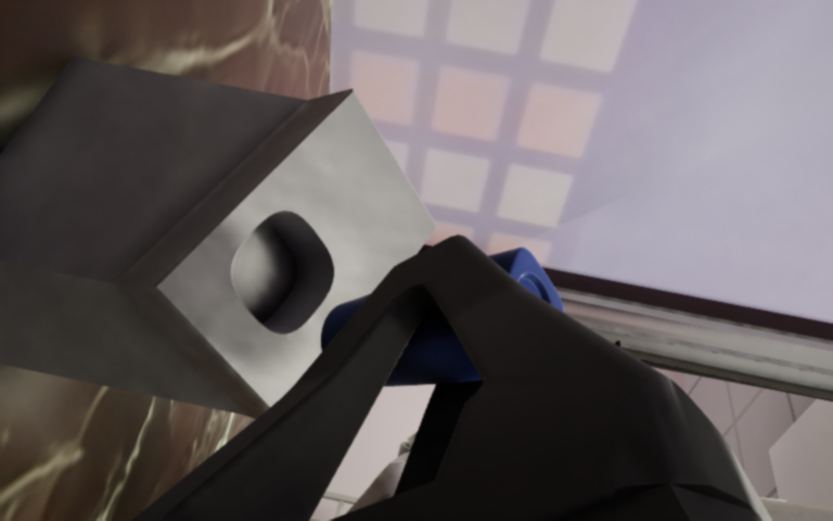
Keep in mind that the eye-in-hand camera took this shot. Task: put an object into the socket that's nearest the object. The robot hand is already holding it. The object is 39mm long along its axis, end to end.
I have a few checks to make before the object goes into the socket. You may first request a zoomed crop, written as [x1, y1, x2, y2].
[90, 91, 520, 521]
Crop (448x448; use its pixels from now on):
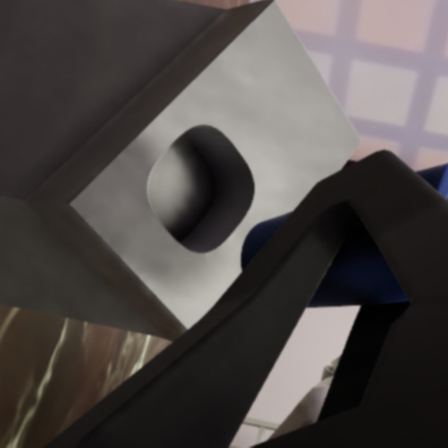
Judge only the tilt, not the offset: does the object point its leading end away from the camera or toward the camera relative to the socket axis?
toward
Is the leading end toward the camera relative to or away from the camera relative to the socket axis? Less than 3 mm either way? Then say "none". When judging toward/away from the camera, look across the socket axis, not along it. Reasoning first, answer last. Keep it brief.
Leading end at [272, 264], socket at [204, 188]
Gap along the axis ≈ 14.0 mm
Pushed straight in, it lands at [225, 257]
Its miss has a component of 29.0 px away from the camera
Scale that way ≈ 4.34 px/mm
Offset = 29.0 / 4.34 = 6.7 mm
Answer: away
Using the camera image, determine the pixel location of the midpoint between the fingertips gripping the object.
[390, 204]
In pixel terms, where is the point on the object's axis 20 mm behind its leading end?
[360, 247]
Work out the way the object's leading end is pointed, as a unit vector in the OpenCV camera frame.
[-0.76, 0.22, 0.61]
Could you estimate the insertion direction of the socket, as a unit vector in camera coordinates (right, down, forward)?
[-0.71, -0.01, 0.70]
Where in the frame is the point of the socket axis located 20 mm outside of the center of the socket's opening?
[273, 191]
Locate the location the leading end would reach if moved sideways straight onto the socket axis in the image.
[250, 190]
